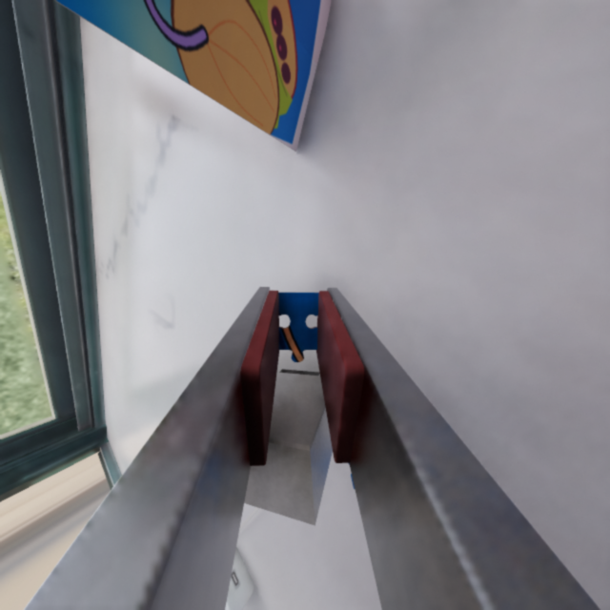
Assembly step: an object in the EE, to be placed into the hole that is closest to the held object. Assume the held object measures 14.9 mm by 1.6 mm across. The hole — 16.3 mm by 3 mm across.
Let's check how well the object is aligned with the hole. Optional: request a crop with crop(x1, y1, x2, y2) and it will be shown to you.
crop(190, 250, 360, 420)
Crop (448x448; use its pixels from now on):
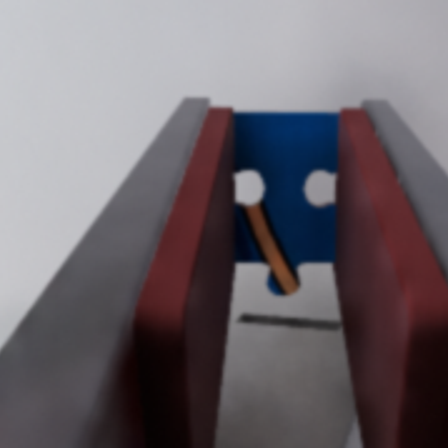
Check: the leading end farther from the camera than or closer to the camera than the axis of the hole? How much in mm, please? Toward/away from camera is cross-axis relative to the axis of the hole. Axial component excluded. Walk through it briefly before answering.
Leading end at (283, 293), hole at (288, 321)
Gap along the axis ≈ 7.3 mm
Pushed straight in, it lands at (286, 343)
Its miss has a component of 21.6 px closer to the camera
Scale that way ≈ 3.22 px/mm
Offset = 21.6 / 3.22 = 6.7 mm
So: closer, 6.7 mm
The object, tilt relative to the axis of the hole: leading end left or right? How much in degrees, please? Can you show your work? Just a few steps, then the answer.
Leading end at (283, 293)
20 mm back along its center line: (284, 148)
If it were straight, that would be at (272, 149)
The difference has a component of 11.9 px right
At about 7.59 px/mm, that's 11.9 / 7.59 = 1.6 mm
Its rear end leans asin(1.6 / 20) = 5° that way, so its leading end points left
So: left, 5 deg
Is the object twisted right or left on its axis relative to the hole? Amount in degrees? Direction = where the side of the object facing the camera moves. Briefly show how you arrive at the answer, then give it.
Across its leading end, its midline runs from (266, 293) to (299, 293)
Matched to the hole, that would run from (267, 291) to (298, 295)
So it's rolled about 21° right
So: right, 21 deg
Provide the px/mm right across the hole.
6.7
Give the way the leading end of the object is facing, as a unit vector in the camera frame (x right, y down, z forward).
[-0.01, 0.99, 0.12]
